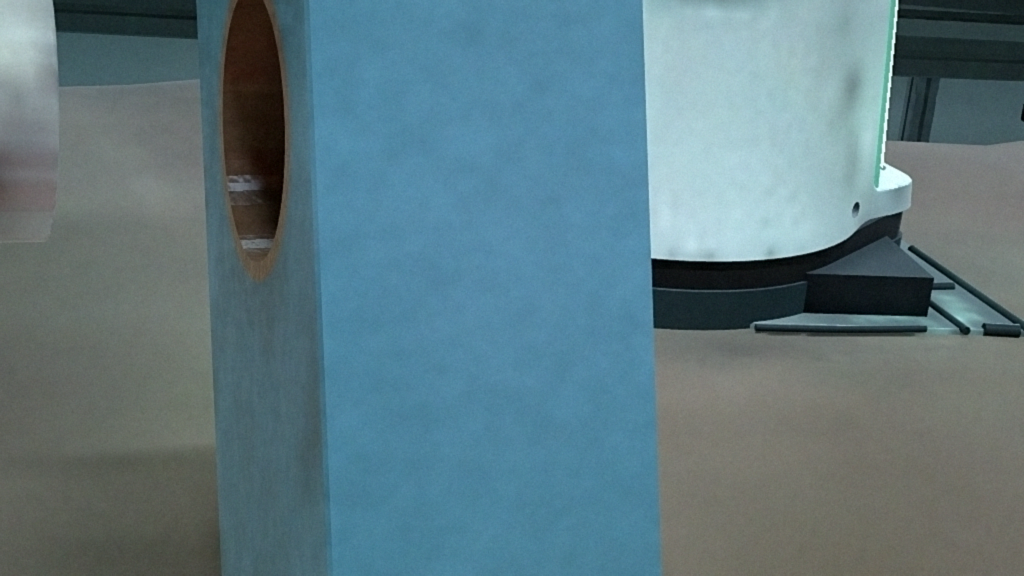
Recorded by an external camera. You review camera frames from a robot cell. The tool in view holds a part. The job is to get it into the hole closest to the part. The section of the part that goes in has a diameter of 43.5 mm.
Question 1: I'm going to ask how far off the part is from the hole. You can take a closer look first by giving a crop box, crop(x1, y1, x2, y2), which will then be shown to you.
crop(0, 0, 460, 460)
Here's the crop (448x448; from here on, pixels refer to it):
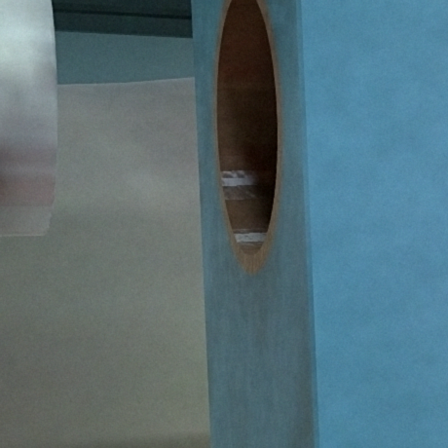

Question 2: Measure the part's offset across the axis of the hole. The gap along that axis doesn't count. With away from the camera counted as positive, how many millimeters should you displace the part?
1 mm

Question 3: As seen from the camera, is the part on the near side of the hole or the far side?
near

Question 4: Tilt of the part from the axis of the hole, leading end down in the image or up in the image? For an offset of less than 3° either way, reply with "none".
none

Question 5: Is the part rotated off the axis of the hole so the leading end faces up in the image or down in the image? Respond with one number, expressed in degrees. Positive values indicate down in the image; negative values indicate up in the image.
1

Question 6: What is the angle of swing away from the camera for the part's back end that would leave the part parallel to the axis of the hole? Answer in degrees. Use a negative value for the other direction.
0

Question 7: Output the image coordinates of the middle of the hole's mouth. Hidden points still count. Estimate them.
(244, 123)

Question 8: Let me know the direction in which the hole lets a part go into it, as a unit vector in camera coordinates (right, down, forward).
[0.93, -0.05, 0.37]

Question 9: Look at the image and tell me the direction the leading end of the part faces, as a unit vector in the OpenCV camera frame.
[0.93, -0.03, 0.37]

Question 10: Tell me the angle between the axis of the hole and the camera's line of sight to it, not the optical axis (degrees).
77°

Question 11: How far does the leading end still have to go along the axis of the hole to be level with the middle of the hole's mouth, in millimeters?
33 mm

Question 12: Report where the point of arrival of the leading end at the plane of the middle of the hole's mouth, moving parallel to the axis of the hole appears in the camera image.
(245, 99)

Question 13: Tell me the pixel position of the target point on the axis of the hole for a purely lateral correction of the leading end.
(42, 125)
